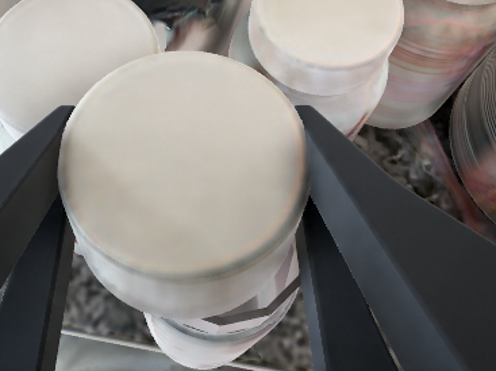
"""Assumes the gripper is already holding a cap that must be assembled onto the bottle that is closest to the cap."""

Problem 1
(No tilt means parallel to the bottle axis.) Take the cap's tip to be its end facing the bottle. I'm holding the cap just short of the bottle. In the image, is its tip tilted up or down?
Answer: Down

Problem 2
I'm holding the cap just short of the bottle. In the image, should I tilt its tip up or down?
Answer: Up

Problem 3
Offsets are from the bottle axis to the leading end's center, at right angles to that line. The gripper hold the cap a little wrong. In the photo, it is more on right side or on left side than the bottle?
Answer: Left side

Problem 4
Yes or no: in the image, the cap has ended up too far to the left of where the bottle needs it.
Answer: Yes

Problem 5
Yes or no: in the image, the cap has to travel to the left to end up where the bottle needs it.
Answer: No

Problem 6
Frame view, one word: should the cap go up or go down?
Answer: down

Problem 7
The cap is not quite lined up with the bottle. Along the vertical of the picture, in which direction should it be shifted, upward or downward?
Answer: Downward

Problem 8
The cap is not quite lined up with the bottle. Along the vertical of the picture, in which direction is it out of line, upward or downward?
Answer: Upward
